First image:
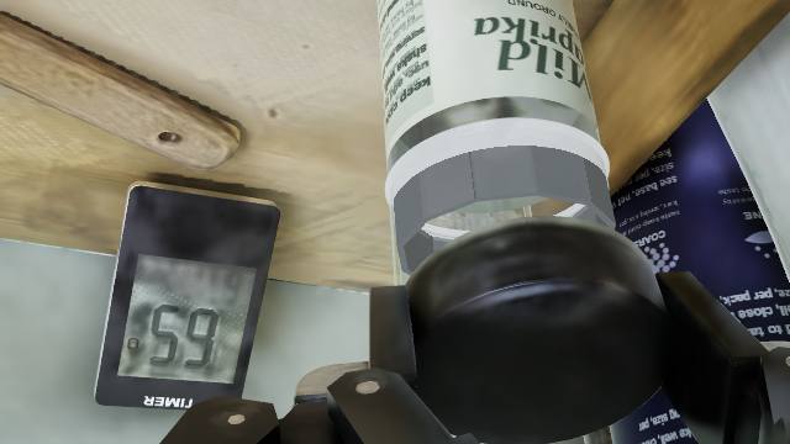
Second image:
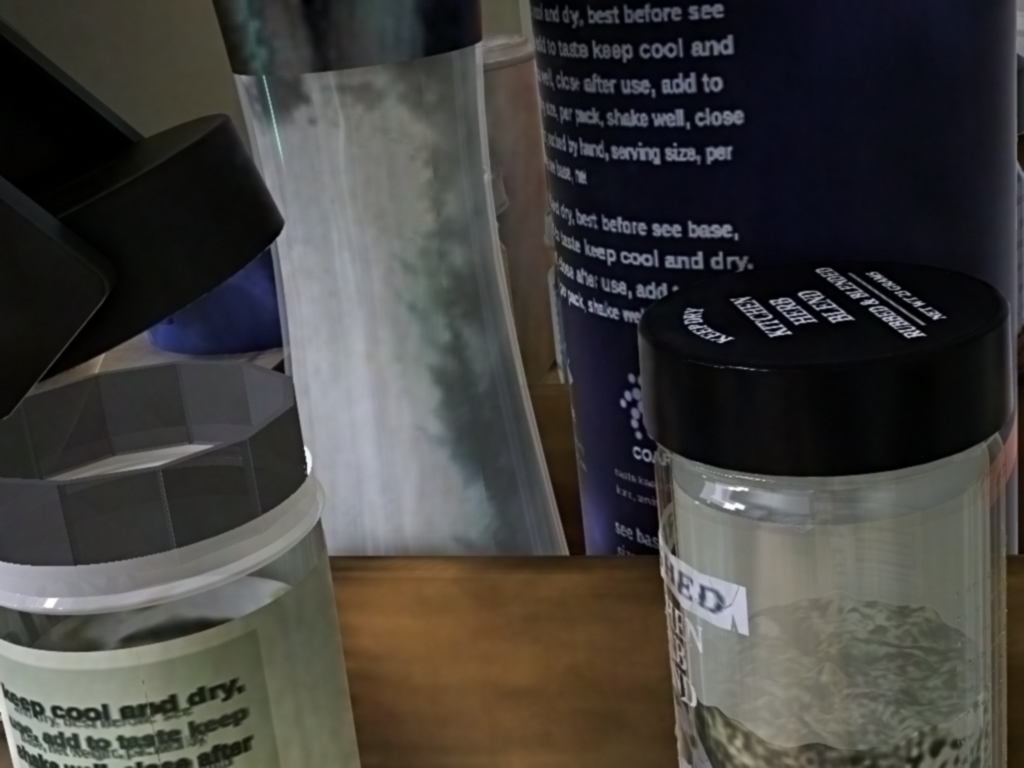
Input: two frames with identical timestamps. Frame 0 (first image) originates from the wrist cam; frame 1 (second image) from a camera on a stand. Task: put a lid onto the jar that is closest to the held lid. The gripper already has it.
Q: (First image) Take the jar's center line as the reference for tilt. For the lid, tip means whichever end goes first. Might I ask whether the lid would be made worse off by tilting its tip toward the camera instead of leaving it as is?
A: No
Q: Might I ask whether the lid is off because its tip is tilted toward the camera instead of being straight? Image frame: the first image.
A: No
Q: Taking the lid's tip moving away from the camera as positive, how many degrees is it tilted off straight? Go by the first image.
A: 18°
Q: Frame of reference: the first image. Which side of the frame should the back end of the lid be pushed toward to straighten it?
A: Left
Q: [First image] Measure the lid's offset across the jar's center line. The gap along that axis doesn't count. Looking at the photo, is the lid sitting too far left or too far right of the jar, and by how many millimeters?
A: Too far right, 2.4 mm
